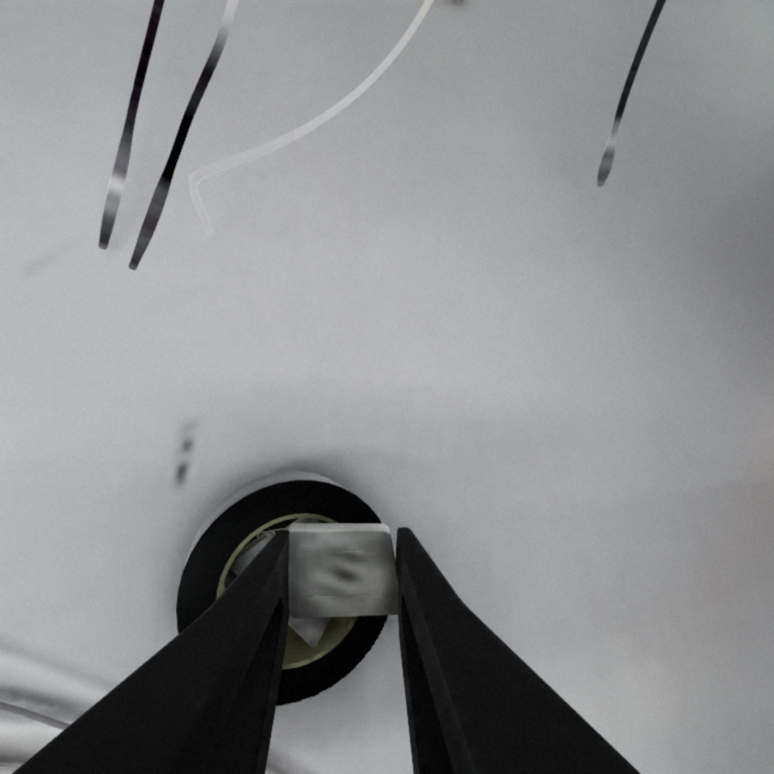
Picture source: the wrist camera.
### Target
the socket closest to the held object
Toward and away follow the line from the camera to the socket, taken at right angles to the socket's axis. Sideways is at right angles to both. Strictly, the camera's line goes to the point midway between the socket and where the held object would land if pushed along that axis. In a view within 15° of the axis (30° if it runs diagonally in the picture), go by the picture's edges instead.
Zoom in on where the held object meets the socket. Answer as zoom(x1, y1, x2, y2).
zoom(100, 364, 510, 774)
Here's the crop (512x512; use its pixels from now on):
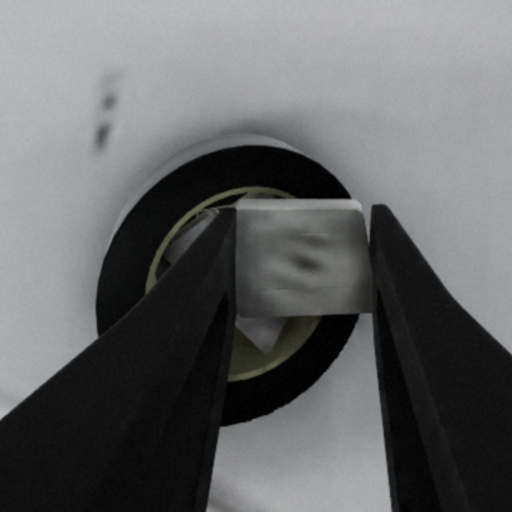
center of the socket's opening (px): (246, 282)
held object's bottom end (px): (306, 246)
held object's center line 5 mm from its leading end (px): (305, 255)
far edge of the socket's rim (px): (286, 354)
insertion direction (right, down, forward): [-0.36, 0.08, 0.93]
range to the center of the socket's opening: 12.0 cm
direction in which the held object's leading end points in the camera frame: [-0.07, 0.10, 0.99]
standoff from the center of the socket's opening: 5.7 mm
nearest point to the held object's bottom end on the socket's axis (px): (250, 293)
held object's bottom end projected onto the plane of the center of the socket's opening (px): (299, 238)
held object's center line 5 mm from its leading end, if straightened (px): (313, 254)

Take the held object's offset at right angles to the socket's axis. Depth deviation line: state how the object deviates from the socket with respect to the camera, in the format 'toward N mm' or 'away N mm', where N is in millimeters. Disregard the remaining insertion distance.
toward 1.1 mm

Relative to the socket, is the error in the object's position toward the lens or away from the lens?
Toward the lens

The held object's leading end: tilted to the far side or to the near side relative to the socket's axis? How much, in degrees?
far side, 9°

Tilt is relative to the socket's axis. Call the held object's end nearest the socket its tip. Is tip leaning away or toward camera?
away
